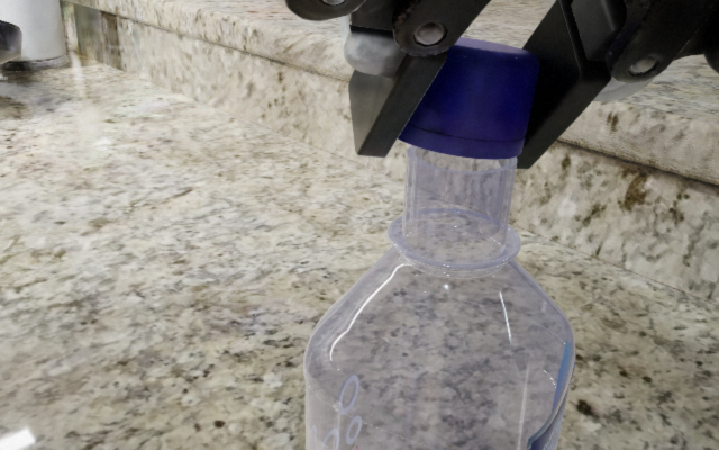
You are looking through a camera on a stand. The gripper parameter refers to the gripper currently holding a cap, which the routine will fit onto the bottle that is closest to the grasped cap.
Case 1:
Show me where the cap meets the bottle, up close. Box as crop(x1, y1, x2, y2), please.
crop(360, 0, 560, 200)
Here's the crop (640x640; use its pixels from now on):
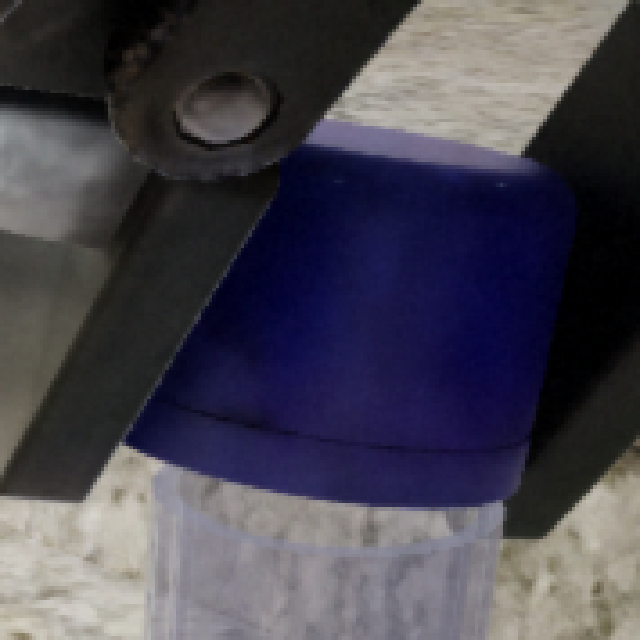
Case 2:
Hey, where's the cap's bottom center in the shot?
[302, 447]
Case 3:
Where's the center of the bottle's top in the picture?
[326, 494]
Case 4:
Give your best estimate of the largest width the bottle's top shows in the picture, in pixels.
354 px
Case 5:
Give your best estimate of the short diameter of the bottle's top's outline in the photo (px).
113 px
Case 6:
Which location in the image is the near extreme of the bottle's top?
[321, 555]
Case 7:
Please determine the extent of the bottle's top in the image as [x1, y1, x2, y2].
[152, 440, 504, 555]
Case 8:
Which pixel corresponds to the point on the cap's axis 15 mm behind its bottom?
[342, 239]
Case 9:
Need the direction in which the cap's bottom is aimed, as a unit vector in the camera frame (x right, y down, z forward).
[-0.14, 0.93, 0.35]
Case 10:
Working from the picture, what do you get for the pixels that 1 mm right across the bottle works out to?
14.0
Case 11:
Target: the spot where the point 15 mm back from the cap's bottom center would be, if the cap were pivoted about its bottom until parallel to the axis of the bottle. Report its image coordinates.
[321, 240]
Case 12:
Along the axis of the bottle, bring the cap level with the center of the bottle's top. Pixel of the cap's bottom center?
[298, 484]
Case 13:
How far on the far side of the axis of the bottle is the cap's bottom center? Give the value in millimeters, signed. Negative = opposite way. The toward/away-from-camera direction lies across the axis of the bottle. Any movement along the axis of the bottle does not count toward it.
+2
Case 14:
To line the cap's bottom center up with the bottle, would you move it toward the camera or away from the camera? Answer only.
toward
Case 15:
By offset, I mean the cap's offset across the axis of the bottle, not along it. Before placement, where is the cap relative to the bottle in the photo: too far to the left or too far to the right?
It's too far to the left.
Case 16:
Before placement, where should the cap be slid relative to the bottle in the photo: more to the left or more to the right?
It should be slid more to the right.
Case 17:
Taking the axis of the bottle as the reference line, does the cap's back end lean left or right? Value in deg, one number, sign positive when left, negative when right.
-6
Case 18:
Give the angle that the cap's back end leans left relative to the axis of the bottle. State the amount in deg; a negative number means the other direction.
-6
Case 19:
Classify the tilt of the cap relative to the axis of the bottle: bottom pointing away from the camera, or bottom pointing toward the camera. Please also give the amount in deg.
toward, 5°
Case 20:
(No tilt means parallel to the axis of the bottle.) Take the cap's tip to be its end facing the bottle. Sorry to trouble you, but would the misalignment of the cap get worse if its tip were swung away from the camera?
No
